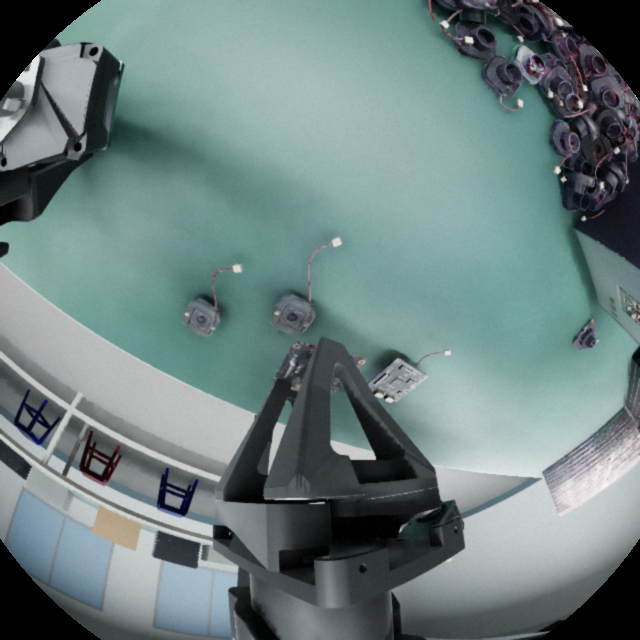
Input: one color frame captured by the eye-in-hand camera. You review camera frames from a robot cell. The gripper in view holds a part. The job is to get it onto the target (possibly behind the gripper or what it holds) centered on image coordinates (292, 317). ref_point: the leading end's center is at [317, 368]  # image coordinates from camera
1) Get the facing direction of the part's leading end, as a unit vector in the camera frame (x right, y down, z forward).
[0.02, -0.74, 0.67]
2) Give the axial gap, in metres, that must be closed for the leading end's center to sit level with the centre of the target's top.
0.0364 m
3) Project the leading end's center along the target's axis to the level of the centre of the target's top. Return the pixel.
[316, 327]
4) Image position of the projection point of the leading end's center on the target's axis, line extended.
[288, 358]
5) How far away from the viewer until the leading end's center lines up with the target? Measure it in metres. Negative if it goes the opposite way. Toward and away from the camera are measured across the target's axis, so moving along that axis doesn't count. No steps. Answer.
-0.0066
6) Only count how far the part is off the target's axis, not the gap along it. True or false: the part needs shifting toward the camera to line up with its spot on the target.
True
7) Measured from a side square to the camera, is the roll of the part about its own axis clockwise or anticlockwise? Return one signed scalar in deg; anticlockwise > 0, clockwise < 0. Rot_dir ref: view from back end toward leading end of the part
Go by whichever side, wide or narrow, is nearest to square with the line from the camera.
-21.4
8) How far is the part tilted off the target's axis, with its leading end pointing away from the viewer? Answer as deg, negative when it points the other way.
-12.2
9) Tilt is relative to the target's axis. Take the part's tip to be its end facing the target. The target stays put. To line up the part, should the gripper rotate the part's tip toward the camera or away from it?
Rotate the tip 12.2° away from the camera.
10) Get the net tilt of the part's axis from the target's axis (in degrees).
12.3
